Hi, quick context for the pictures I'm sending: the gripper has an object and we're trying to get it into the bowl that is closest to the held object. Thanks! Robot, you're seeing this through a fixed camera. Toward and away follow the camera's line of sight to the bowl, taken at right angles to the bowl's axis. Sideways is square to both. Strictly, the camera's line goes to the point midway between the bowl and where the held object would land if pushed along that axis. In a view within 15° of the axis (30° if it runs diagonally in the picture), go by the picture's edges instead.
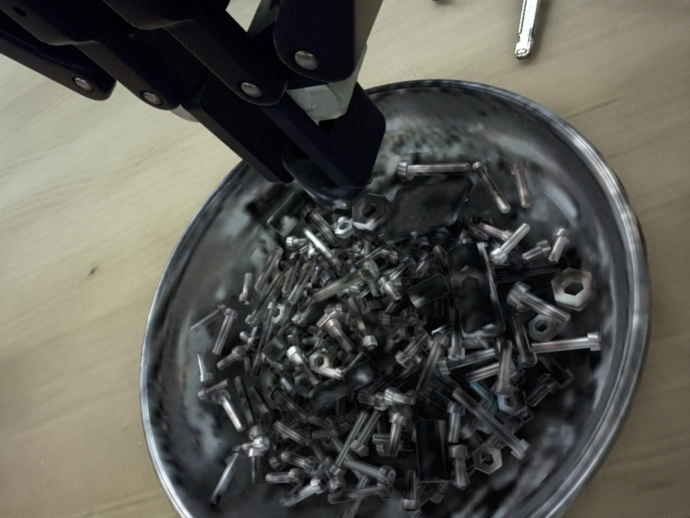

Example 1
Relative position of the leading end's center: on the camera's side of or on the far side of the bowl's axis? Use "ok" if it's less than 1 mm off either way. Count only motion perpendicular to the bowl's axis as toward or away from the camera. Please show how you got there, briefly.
Leading end at [340, 176], bowl at [342, 295]
Gap along the axis ≈ 5.9 mm
Pushed straight in, it lands at [350, 186]
Its miss has a component of 69.1 px away from the camera
Scale that way ≈ 2.75 px/mm
Offset = 69.1 / 2.75 = 25.1 mm
Answer: far side
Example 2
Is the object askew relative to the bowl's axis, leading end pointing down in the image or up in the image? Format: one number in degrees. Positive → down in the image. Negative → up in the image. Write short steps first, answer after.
Leading end at [340, 176]
10 mm back along its center line: [324, 155]
If it were straight, that would be at [323, 157]
The difference has a component of 2.0 px up in the image
At about 3.69 px/mm, that's 2.0 / 3.69 = 0.5 mm
Its back end leans asin(0.5 / 10) = 3° that way, so its leading end points down in the image
Answer: +3
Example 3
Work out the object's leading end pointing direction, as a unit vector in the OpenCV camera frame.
[0.44, 0.47, 0.76]
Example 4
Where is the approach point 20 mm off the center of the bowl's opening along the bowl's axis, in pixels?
[303, 264]
